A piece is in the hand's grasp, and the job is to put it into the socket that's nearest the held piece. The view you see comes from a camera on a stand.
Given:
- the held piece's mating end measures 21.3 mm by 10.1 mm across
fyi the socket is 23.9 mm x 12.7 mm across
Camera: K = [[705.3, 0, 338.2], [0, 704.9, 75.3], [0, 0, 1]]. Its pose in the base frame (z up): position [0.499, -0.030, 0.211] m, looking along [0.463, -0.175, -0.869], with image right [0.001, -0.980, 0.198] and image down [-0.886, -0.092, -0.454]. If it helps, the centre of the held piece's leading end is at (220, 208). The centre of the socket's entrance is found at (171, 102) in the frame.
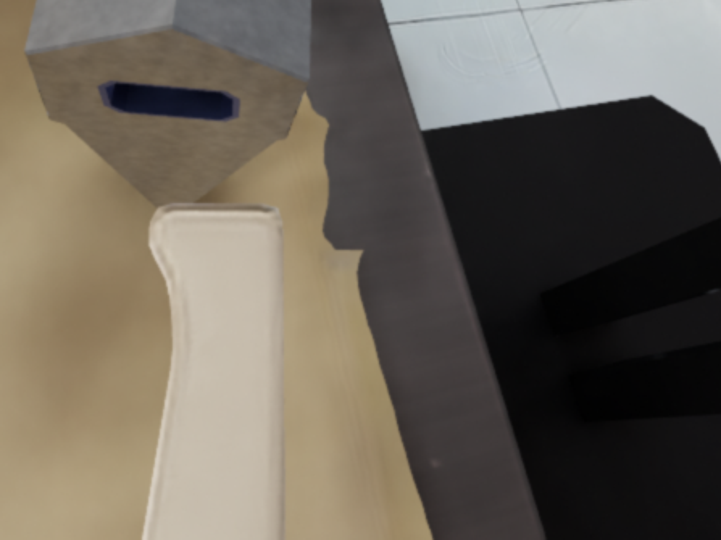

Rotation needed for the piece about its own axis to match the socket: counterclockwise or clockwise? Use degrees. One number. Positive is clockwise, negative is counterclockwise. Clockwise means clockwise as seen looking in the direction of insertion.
5
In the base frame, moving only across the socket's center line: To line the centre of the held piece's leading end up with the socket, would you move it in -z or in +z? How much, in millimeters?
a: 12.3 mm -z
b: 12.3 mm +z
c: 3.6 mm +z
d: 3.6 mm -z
a
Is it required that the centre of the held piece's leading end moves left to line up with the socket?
Yes
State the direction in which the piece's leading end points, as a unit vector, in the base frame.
[1.00, 0.03, -0.02]
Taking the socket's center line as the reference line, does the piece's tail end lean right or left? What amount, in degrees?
Right, 1 degree
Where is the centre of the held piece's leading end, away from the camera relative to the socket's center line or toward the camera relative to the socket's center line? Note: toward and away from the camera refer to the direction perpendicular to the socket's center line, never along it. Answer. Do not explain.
Toward
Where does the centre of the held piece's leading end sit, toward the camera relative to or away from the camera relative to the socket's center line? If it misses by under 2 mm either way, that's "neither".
Toward
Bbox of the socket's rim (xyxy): [105, 83, 232, 119]
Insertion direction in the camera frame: [0.00, -0.89, 0.46]
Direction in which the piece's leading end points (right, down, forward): [-0.03, -0.88, 0.48]
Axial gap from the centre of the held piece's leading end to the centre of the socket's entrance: 24.0 mm
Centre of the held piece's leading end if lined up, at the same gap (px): (156, 225)
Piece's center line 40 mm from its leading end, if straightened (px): (197, 493)
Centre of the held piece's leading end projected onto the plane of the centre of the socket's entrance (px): (231, 78)
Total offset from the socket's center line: 16.2 mm
